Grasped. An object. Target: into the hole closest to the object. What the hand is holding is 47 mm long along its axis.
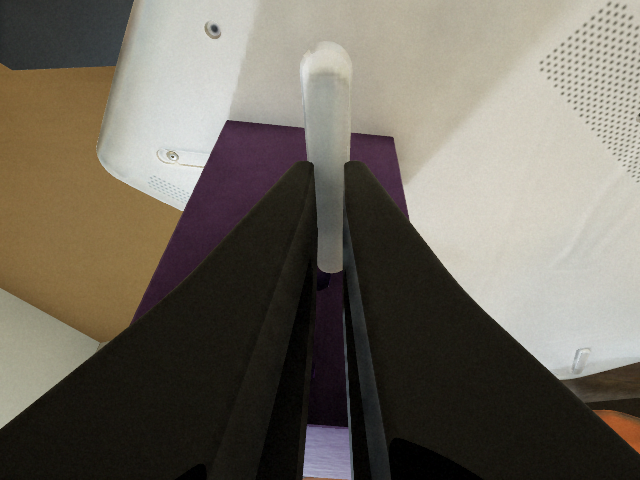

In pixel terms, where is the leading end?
(331, 272)

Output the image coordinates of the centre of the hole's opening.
(310, 280)

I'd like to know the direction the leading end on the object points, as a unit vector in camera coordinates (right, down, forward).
[0.04, 0.62, 0.78]

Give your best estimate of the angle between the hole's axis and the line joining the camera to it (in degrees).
37

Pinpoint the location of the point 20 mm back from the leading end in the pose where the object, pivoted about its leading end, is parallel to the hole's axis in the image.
(344, 202)

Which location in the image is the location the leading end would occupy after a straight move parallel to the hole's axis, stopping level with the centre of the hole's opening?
(329, 282)

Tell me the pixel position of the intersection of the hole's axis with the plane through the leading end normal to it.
(311, 269)

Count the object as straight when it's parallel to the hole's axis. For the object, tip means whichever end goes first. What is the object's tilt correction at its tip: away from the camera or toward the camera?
The tip needs 6° toward the camera.

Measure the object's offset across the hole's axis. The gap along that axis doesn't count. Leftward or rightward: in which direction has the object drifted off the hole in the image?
Rightward

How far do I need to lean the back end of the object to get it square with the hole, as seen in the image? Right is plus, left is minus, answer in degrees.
7°
